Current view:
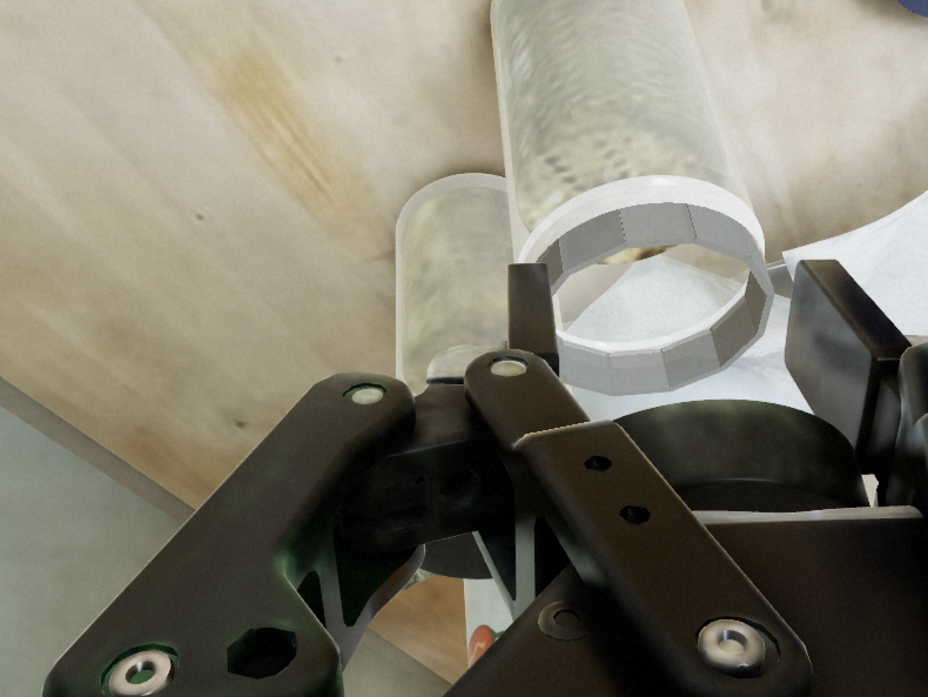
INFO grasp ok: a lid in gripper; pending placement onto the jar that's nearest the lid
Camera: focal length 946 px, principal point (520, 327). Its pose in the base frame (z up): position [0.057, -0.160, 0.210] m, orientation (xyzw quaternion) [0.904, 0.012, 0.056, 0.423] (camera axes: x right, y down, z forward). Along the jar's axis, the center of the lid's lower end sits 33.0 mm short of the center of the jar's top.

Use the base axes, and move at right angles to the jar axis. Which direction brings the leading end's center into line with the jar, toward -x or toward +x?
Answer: -x
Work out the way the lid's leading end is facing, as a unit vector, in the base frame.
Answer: [0.06, 0.01, -1.00]
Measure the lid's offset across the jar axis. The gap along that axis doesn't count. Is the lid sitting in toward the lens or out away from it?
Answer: out
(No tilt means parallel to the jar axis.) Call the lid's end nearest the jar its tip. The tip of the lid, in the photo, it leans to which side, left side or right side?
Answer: right
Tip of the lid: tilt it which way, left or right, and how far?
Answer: 4° to the left
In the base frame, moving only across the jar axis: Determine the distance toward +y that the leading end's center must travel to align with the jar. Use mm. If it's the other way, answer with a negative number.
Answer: 1
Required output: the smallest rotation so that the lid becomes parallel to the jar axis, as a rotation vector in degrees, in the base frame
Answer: [0, 4, 0]
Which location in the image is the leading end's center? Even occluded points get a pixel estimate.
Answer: (694, 489)
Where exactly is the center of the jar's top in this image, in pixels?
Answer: (650, 325)
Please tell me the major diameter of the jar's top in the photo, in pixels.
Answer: 247
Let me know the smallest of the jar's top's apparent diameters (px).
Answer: 152
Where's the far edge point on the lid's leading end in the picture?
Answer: (709, 558)
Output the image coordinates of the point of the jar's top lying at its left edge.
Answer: (531, 353)
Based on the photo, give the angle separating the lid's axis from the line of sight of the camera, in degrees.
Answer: 61
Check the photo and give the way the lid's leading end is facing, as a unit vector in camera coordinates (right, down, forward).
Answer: [-0.03, -0.77, 0.64]
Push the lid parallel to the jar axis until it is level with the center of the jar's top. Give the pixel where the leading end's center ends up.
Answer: (656, 330)
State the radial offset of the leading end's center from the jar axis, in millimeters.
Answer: 2
